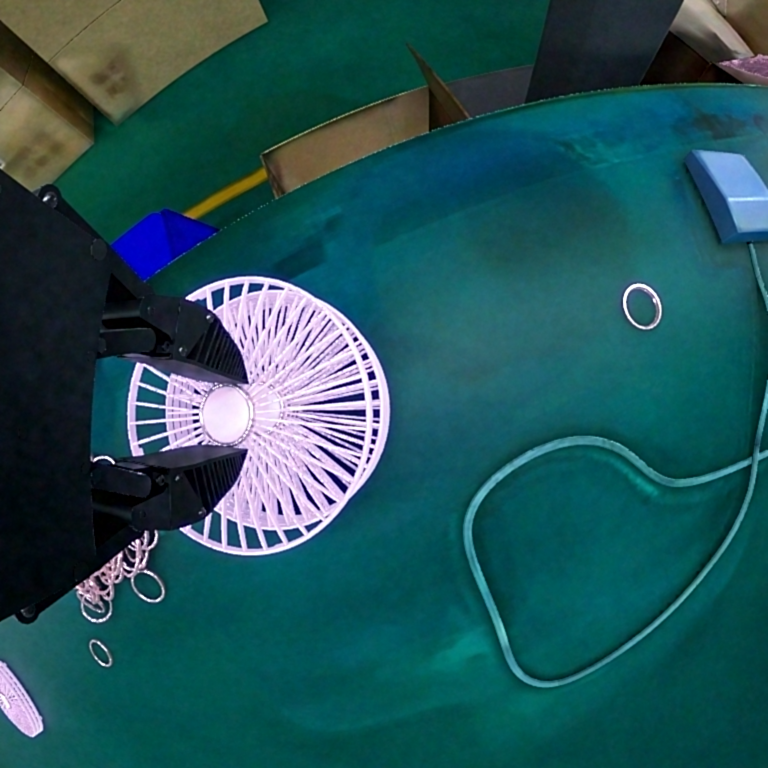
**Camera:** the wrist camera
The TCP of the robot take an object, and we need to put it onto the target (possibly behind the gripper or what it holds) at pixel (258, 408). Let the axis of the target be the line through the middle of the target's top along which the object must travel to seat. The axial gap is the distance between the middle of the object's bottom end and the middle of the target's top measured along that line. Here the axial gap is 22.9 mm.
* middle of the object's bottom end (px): (236, 415)
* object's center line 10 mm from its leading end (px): (226, 414)
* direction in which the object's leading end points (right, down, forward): [0.12, 0.09, 0.99]
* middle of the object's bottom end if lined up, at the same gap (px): (239, 407)
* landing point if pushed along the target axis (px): (255, 415)
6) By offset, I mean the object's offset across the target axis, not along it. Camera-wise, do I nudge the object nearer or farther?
nearer
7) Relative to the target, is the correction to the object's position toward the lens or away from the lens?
Toward the lens
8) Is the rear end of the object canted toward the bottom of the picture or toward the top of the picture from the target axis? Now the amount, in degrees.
up, 1°
